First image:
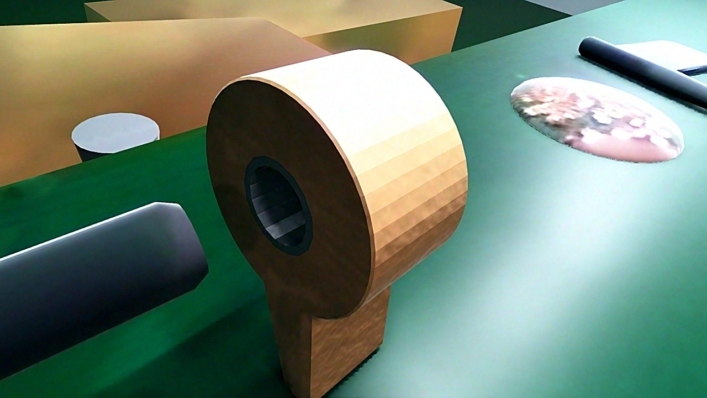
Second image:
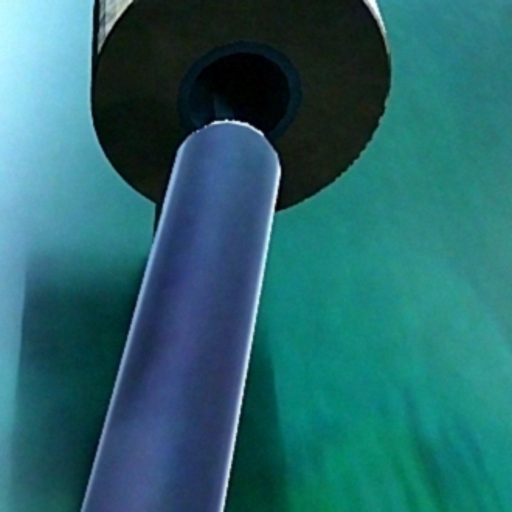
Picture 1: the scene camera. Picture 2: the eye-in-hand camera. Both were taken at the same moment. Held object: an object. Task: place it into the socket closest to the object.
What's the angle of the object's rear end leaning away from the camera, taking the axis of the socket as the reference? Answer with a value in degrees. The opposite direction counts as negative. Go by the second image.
1
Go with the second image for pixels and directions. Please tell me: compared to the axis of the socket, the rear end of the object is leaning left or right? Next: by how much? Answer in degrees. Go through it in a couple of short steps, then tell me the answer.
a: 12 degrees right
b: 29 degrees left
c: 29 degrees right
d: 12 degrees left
Leading end at (229, 156)
50 mm back along its center line: (192, 329)
If it were straight, that would be at (249, 321)
The difference has a component of 58.4 px left
At about 5.76 px/mm, that's 58.4 / 5.76 = 10.1 mm
Its rear end leans asin(10.1 / 50) = 12° that way, so its leading end points right
So: d
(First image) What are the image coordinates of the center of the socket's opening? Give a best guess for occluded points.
(276, 207)
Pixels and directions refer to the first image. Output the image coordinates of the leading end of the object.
(192, 239)
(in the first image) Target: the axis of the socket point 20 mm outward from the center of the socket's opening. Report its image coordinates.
(206, 240)
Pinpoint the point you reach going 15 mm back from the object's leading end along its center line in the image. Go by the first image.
(123, 268)
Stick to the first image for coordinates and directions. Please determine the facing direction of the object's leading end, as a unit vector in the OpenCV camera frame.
[0.81, -0.36, 0.47]
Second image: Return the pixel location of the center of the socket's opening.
(238, 100)
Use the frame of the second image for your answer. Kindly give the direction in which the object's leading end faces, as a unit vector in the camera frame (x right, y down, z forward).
[0.22, -0.77, 0.59]
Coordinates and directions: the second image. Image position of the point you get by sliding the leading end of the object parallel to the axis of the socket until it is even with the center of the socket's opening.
(222, 100)
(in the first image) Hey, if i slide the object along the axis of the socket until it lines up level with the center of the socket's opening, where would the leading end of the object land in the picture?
(268, 204)
